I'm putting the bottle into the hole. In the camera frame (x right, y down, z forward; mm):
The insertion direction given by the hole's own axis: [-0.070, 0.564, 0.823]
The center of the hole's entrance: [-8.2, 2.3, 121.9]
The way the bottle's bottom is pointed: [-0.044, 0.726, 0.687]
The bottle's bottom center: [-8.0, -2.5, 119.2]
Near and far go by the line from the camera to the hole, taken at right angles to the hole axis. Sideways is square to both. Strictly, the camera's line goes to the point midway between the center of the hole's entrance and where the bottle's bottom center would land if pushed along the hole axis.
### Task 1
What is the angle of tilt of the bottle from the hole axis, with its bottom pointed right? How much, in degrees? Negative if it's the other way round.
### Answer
1
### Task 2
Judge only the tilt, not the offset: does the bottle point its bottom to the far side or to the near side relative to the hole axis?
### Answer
near side
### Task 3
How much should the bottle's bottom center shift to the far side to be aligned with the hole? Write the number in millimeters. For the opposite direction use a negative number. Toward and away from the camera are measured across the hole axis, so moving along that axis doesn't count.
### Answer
-2
